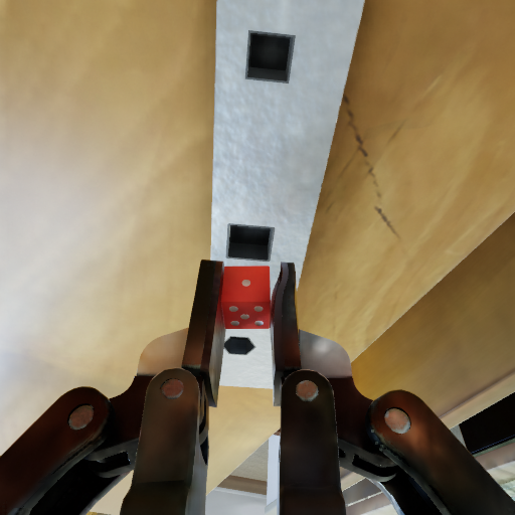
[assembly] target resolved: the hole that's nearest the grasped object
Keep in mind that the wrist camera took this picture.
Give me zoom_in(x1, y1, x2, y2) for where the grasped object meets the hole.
zoom_in(170, 210, 320, 360)
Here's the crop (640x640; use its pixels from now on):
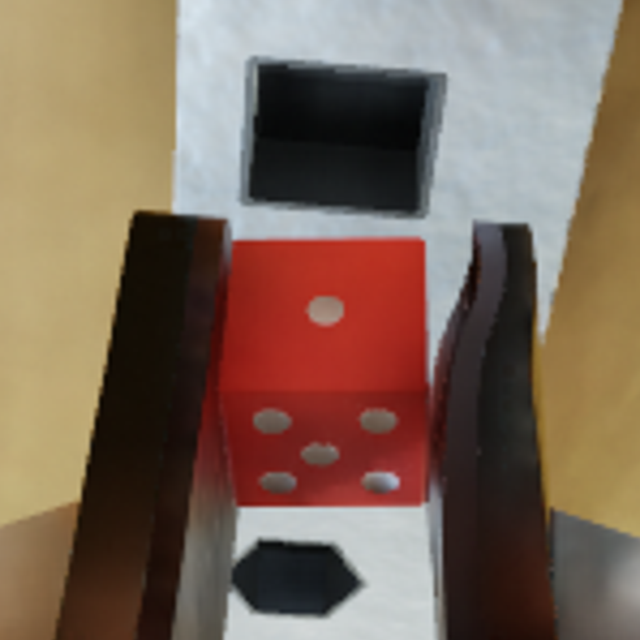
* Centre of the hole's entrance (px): (340,141)
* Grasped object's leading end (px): (331,298)
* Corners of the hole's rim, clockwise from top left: (255,63), (439,79), (418,213), (247,199)
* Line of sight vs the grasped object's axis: 50 deg
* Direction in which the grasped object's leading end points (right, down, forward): [0.01, -0.72, 0.69]

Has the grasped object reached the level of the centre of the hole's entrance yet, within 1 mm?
No
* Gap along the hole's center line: 22 mm
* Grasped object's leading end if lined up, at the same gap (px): (331,326)
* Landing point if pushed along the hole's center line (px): (340,113)

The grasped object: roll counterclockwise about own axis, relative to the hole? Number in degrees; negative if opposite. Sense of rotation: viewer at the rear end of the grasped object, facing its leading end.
+6

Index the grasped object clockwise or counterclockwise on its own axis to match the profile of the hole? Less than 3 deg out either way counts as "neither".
Clockwise

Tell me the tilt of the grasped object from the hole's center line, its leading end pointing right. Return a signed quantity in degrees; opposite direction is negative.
-1

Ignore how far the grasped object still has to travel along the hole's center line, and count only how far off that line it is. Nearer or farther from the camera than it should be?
nearer

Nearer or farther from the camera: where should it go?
farther

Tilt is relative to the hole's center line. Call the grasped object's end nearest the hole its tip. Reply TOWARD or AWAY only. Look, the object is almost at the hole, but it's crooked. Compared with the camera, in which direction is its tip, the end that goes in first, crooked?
TOWARD

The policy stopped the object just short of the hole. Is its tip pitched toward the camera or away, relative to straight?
Its tip is pitched toward the camera.
